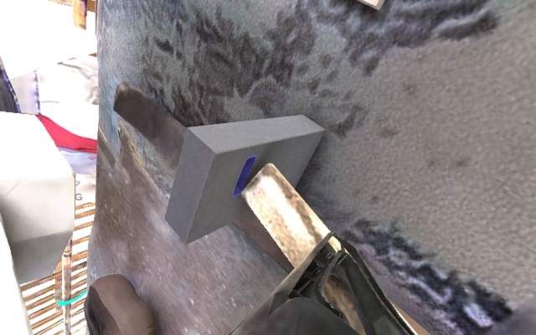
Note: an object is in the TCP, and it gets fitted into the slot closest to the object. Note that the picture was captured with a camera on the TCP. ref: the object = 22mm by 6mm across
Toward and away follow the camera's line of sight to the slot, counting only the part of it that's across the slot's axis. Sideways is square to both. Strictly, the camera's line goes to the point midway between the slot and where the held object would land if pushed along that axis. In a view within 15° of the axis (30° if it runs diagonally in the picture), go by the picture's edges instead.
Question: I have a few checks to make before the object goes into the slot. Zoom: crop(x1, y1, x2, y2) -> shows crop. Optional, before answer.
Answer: crop(160, 85, 410, 335)
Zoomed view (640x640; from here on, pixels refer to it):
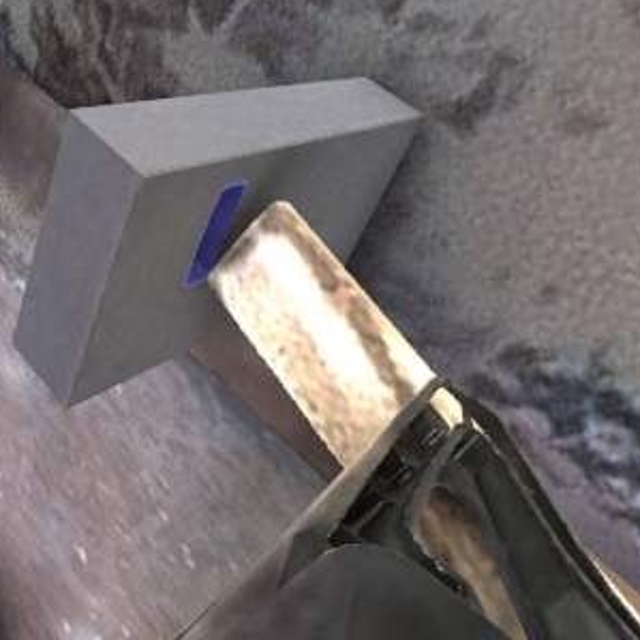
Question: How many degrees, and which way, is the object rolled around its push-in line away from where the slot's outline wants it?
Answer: 18° clockwise.
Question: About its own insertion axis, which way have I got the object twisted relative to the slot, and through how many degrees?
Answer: Clockwise, through 18 degrees.
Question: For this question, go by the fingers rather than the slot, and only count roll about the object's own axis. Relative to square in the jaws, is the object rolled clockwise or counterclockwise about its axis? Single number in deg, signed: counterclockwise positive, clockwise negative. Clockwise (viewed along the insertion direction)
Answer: -7
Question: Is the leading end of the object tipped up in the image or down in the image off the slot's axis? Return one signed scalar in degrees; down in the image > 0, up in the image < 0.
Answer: -10
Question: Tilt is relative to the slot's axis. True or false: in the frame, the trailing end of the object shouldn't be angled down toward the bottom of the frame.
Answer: True
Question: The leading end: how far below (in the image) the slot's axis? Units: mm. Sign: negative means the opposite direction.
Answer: -3.2
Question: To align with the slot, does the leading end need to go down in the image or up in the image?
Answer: Down
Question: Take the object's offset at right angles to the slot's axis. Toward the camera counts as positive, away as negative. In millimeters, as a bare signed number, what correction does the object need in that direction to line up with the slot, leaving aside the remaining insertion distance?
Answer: 4.5
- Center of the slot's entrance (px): (213, 236)
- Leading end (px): (245, 241)
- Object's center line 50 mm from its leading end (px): (418, 460)
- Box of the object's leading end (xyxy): [207, 200, 286, 280]
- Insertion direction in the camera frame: [-0.70, -0.58, 0.42]
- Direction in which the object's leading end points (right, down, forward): [-0.58, -0.70, 0.42]
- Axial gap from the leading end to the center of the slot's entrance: 3.6 mm
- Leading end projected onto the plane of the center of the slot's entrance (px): (233, 230)
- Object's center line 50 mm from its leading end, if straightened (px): (454, 424)
